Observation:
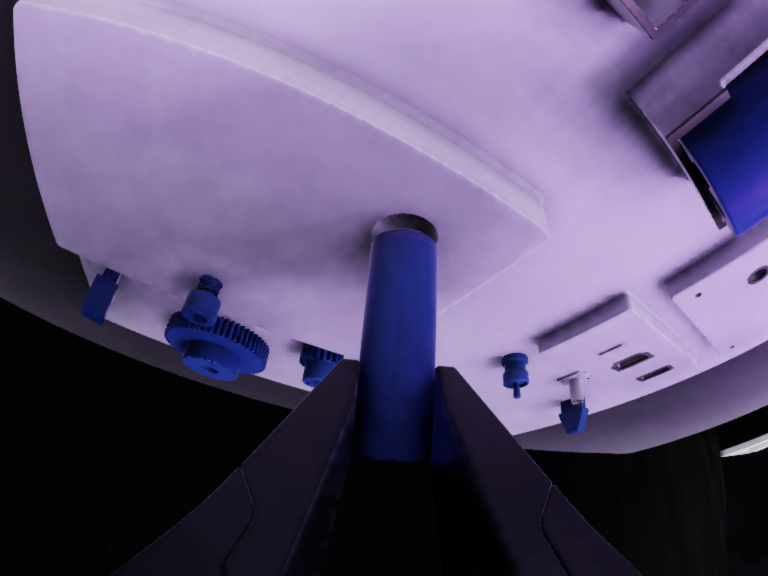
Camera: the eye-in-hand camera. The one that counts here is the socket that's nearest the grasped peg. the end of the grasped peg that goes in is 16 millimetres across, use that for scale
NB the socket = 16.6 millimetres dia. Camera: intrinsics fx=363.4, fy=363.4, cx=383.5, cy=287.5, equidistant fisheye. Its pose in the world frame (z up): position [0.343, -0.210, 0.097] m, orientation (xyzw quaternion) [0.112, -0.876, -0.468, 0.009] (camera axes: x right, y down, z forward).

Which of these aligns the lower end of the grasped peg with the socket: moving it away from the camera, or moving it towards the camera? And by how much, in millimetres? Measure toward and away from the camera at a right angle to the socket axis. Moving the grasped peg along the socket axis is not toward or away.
Away, 2 mm
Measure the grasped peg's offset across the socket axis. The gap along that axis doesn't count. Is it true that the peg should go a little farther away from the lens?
Yes
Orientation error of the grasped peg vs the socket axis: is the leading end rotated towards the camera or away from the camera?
Towards
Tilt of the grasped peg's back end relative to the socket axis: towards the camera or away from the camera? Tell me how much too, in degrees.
Away, 8.0 deg
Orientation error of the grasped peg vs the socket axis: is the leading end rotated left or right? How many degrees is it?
Left, 0.6 deg
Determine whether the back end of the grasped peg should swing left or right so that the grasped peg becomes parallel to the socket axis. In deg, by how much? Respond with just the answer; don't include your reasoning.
Left, 0.6 deg
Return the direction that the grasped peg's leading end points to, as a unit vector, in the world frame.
[0.04, -0.13, -0.99]
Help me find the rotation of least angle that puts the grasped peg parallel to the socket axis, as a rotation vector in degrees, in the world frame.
[8, 2, 0]
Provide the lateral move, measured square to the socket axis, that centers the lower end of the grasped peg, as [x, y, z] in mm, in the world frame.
[-0.4, 2.3, 0.0]
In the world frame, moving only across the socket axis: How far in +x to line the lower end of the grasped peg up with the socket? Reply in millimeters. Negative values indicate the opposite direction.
0
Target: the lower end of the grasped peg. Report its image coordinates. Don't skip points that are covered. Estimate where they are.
x=404, y=246
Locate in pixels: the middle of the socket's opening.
x=404, y=237
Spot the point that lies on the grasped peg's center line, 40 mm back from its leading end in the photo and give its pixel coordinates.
x=393, y=414
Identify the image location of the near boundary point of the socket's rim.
x=406, y=213
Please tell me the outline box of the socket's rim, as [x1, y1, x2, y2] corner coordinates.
[372, 214, 437, 257]
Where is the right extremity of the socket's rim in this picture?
x=437, y=239
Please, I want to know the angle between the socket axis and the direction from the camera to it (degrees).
47.6 deg
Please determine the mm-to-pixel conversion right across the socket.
3.9
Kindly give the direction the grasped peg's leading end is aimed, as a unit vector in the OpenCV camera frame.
[0.08, -0.89, 0.44]
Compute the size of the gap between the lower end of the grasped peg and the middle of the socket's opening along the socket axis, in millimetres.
5 mm
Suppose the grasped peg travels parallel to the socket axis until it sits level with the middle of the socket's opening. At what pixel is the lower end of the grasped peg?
x=405, y=231
